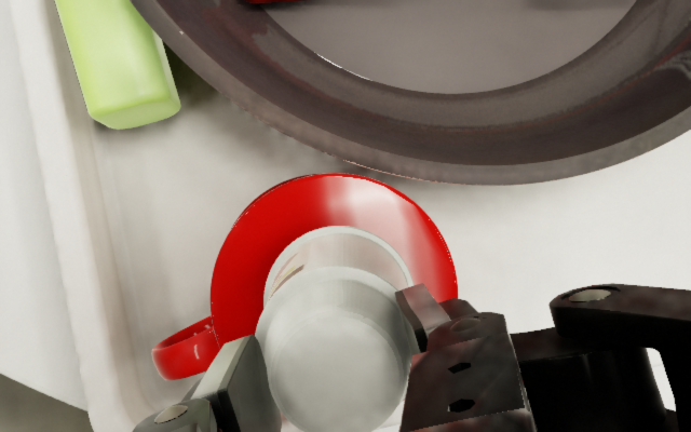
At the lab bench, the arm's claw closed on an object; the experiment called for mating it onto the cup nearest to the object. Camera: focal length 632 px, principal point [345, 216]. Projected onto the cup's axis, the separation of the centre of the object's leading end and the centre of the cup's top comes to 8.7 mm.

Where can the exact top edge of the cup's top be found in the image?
[336, 172]

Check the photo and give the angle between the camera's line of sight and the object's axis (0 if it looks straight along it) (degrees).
13°

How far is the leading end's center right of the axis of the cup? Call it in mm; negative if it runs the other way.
0.2

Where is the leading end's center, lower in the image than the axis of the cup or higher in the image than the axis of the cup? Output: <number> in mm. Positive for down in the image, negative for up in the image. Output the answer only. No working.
-0.3

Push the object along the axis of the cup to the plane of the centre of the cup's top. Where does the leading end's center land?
[337, 297]

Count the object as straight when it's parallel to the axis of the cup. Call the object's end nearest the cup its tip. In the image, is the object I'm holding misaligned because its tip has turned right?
Yes

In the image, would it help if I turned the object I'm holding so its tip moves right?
No

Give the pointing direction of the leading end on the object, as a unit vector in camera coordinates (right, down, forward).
[0.00, -0.09, 1.00]

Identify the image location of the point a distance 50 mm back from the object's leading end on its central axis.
[338, 347]

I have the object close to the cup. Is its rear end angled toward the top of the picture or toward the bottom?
Bottom

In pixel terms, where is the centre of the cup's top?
[336, 297]

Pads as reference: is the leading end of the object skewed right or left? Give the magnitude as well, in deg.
Right, 1°

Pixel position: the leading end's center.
[339, 300]
